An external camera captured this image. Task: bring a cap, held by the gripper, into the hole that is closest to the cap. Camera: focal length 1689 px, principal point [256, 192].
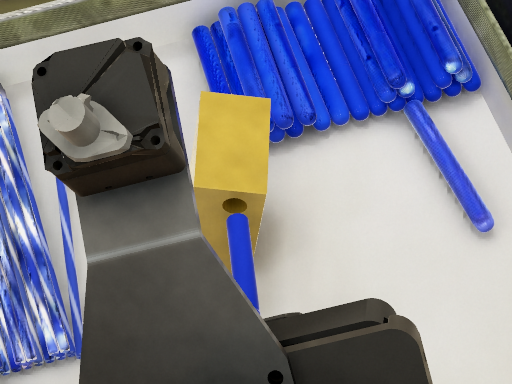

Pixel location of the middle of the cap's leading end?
[237, 219]

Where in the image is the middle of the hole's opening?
[234, 205]

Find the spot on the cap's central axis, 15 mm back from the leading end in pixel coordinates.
[242, 260]

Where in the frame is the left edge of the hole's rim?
[222, 205]

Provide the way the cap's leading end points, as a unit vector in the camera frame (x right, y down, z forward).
[-0.10, -0.76, 0.64]

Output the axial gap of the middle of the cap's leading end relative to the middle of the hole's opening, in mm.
6.2

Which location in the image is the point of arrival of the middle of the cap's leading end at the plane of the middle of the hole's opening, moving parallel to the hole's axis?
[237, 203]

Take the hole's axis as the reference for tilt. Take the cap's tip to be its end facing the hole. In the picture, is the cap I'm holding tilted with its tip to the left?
Yes

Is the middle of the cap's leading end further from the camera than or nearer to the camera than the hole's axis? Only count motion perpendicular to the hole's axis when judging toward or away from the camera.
nearer

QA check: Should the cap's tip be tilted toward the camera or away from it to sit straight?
The tip should be tilted 2° toward the camera.

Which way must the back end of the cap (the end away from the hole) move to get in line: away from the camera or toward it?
Away from the camera

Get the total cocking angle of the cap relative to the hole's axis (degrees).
8
